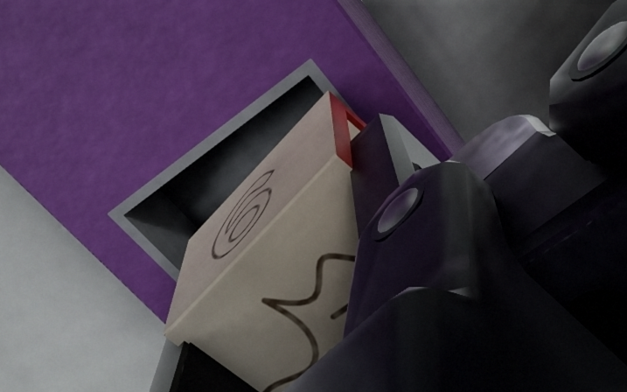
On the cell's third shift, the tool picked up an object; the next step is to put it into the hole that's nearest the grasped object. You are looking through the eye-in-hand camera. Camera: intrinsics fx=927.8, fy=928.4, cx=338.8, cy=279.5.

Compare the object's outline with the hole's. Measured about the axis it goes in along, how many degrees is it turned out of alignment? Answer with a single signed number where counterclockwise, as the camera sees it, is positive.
+10 degrees
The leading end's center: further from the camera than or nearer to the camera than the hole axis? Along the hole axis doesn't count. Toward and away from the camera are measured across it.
nearer
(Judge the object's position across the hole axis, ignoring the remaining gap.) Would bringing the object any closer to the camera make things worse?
Yes
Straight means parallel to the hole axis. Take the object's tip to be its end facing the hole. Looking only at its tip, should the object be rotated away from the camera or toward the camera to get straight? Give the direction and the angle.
Toward the camera, 6°
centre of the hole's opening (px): (286, 229)
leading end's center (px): (331, 229)
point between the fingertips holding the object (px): (331, 272)
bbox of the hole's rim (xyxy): [123, 73, 444, 360]
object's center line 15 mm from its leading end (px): (336, 271)
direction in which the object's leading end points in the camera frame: [-0.05, -0.42, 0.91]
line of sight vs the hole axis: 27°
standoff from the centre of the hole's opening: 5 mm
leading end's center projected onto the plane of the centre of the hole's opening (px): (330, 214)
